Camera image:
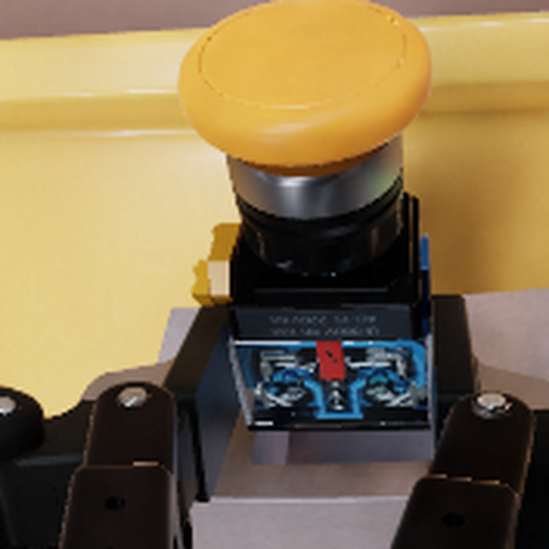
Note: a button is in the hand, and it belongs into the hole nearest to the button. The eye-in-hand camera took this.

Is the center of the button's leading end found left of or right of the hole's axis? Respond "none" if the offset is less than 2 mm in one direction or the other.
none
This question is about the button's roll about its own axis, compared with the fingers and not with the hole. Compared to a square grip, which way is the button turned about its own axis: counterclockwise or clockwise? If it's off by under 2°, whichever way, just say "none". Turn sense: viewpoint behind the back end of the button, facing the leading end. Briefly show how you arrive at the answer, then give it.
Across its leading end, its midline runs from (256, 376) to (433, 374)
Square in the fingers, that would run from (256, 375) to (433, 375)
So it's rolled about 1° counterclockwise
Answer: none
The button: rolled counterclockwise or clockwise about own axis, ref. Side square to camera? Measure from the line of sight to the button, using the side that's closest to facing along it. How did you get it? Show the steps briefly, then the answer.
Across its leading end, its midline runs from (256, 376) to (433, 374)
Square to the camera, that would run from (255, 386) to (432, 364)
So it's rolled about 9° clockwise
Answer: Clockwise
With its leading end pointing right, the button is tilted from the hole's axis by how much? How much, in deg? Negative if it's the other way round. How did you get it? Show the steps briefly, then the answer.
Leading end at (344, 376)
50 mm back along its center line: (319, 188)
If it were straight, that would be at (298, 193)
The difference has a component of 21.0 px right
At about 6.03 px/mm, that's 21.0 / 6.03 = 3.5 mm
Its back end leans asin(3.5 / 50) = 4° that way, so its leading end points left
Answer: -4
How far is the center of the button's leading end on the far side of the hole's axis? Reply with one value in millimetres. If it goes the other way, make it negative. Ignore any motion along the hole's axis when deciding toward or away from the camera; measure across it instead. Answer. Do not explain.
-4.5
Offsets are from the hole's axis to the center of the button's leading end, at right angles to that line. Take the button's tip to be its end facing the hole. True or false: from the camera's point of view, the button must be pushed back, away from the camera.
True
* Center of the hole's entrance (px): (346, 404)
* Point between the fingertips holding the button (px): (336, 340)
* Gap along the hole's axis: 15.8 mm
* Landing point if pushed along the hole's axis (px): (355, 419)
